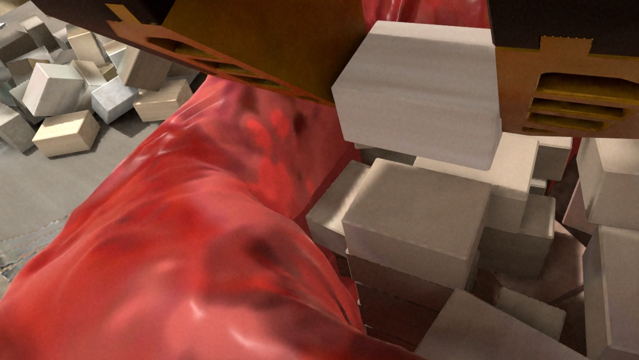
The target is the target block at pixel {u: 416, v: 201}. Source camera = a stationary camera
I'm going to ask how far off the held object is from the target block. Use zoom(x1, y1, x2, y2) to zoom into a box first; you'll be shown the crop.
zoom(280, 0, 630, 350)
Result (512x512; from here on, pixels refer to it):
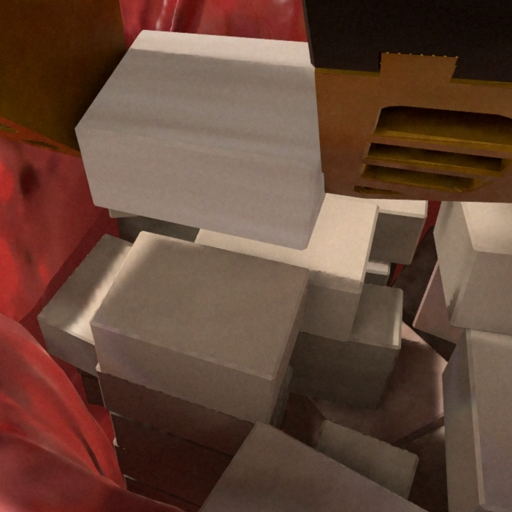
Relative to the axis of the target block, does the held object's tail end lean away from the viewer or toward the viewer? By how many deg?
4° toward
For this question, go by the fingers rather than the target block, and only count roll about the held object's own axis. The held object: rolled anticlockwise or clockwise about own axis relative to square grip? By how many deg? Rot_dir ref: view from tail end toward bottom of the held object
1° clockwise
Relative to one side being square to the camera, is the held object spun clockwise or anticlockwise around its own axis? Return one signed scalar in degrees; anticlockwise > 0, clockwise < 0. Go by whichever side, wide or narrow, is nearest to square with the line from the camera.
-20
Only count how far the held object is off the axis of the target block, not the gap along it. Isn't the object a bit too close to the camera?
No
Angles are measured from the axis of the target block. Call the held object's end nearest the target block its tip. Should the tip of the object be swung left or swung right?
It should be swung left.
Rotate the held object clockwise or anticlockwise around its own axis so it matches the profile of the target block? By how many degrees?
1° anticlockwise
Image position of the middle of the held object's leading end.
[218, 171]
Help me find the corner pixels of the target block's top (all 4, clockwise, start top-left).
[140, 227], [313, 266], [275, 380], [86, 322]
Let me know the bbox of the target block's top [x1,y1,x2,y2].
[86, 227, 313, 380]
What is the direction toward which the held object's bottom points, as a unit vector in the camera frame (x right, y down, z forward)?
[0.22, 0.62, 0.75]
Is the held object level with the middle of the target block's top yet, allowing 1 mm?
no
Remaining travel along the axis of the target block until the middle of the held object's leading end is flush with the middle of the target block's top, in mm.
25 mm
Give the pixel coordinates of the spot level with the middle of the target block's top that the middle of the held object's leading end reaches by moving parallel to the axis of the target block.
[216, 268]
